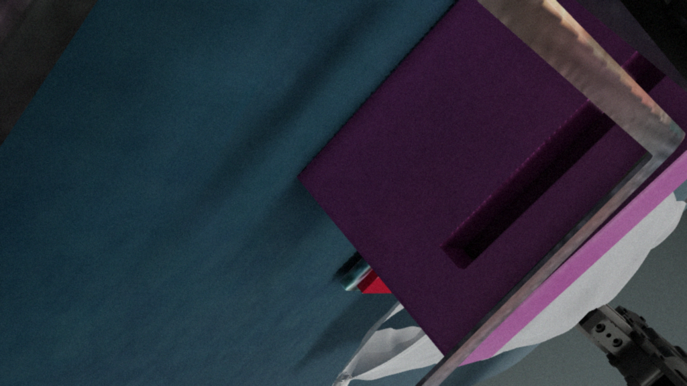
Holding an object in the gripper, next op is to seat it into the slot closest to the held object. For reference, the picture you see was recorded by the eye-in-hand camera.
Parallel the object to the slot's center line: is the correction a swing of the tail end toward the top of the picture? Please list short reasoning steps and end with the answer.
Leading end at [536, 277]
50 mm back along its center line: [414, 254]
If it were straight, that would be at [460, 273]
The difference has a component of 19.3 px toward the top of the picture
At about 6.47 px/mm, that's 19.3 / 6.47 = 3.0 mm
Its tail end leans asin(3.0 / 50) = 3° that way, so its leading end points toward the bottom of the picture
Final answer: no

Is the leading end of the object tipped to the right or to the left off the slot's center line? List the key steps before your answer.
Leading end at [536, 277]
50 mm back along its center line: [414, 254]
If it were straight, that would be at [460, 273]
The difference has a component of 47.4 px to the left
At about 6.11 px/mm, that's 47.4 / 6.11 = 7.8 mm
Its tail end leans asin(7.8 / 50) = 9° that way, so its leading end points to the right
Final answer: right

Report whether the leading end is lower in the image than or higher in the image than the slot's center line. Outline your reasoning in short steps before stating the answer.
Leading end at [536, 277], slot at [574, 137]
Gap along the axis ≈ 27.4 mm
Pushed straight in, it lands at [562, 278]
Its miss has a component of 140.4 px toward the bottom of the picture
Scale that way ≈ 4.1 px/mm
Offset = 140.4 / 4.1 = 34.2 mm
Final answer: lower

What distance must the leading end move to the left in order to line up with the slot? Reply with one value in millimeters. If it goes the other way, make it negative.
-3.9

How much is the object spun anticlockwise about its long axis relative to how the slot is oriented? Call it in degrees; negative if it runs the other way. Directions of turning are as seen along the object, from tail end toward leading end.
1

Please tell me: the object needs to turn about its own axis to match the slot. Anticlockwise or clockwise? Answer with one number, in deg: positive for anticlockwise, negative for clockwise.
-1
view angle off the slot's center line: 15 deg
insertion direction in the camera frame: [0.45, 0.11, 0.89]
